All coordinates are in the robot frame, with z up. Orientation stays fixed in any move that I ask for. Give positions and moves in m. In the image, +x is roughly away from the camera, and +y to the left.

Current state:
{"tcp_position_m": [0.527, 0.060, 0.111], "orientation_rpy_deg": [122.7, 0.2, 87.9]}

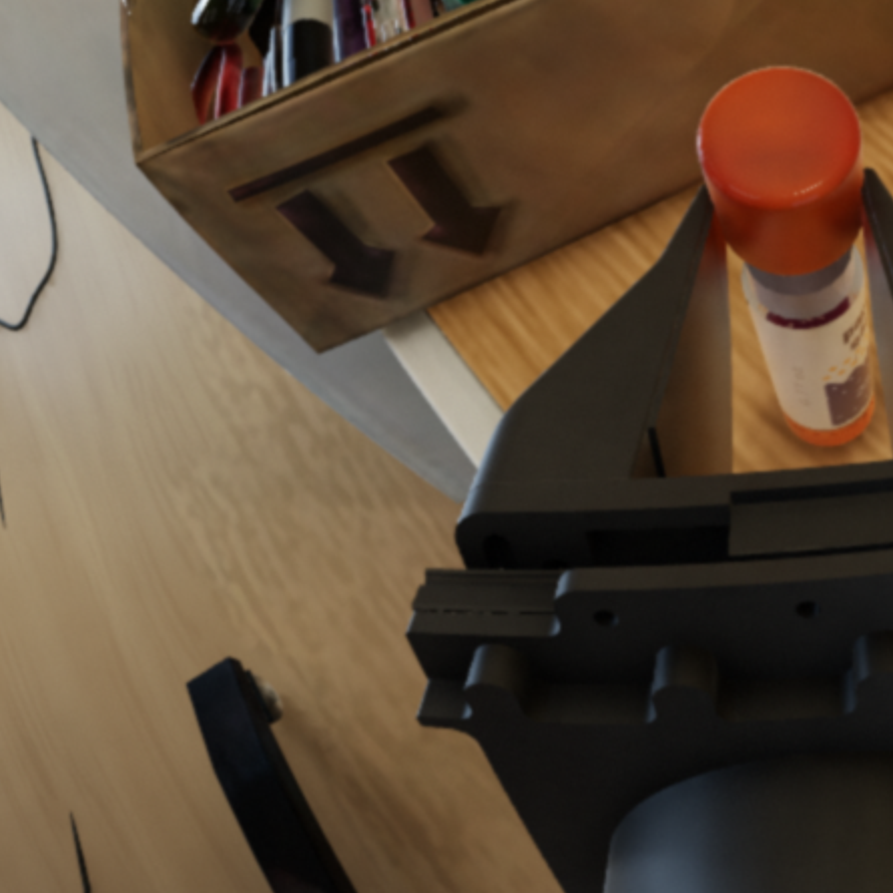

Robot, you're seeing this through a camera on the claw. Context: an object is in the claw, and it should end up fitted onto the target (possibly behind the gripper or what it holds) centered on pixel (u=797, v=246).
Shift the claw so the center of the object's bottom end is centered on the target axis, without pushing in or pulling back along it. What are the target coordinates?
[0.529, 0.060, 0.111]
